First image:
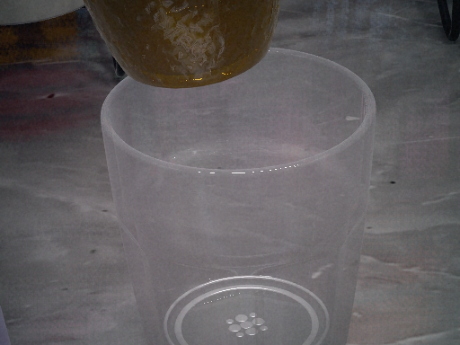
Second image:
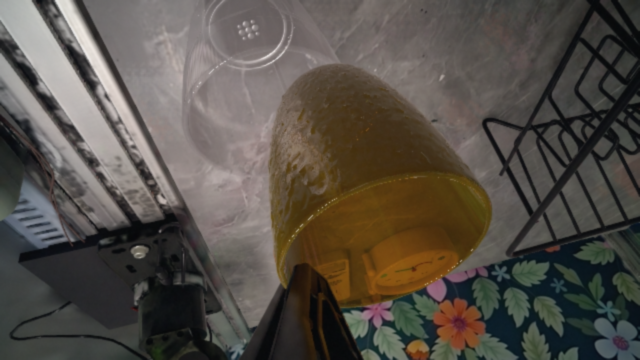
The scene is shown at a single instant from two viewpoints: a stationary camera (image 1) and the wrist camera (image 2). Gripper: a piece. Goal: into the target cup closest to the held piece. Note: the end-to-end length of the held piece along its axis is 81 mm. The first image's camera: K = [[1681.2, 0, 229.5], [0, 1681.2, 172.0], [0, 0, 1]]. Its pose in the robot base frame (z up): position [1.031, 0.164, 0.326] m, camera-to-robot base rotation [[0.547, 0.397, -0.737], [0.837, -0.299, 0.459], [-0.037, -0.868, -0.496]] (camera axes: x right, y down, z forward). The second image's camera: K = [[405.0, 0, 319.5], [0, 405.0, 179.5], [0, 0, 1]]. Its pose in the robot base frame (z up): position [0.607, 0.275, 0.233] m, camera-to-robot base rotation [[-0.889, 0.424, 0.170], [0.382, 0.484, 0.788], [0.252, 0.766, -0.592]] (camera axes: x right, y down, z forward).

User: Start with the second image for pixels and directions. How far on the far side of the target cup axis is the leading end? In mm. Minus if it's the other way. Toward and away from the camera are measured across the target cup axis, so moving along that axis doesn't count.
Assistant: -3
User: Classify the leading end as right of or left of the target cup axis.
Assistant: Right
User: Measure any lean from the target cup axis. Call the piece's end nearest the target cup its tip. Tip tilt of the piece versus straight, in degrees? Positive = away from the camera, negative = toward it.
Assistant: +6°
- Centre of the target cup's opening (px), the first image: (237, 104)
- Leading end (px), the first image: (195, 50)
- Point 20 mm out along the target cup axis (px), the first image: (235, 44)
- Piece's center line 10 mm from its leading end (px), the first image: (191, 22)
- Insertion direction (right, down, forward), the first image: [0.04, 0.87, 0.50]
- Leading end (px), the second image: (329, 109)
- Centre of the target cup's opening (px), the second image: (273, 122)
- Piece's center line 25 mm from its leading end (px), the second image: (343, 143)
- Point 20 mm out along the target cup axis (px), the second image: (281, 152)
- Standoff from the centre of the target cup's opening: 7 mm
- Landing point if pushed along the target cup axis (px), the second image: (326, 99)
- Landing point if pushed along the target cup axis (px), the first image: (196, 70)
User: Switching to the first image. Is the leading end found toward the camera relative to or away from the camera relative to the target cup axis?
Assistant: Away
